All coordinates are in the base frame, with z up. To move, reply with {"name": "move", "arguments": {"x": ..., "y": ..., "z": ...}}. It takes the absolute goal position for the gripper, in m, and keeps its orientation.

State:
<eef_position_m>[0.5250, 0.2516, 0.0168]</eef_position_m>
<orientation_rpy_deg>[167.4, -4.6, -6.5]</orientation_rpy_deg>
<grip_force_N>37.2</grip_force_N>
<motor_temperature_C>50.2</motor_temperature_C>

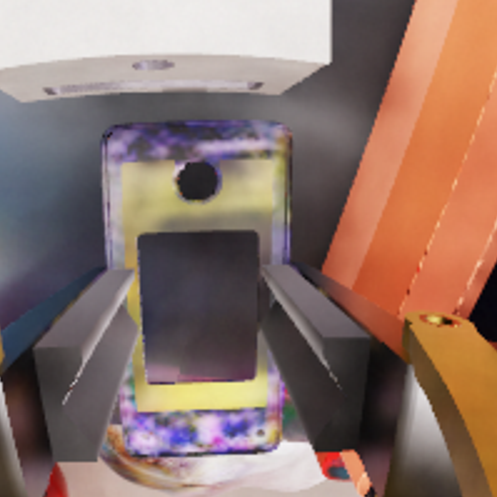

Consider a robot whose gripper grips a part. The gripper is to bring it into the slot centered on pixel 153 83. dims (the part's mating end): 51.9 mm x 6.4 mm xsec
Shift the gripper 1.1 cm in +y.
{"name": "move", "arguments": {"x": 0.5250, "y": 0.2626, "z": 0.0168}}
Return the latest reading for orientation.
[167.4, -4.6, -6.5]
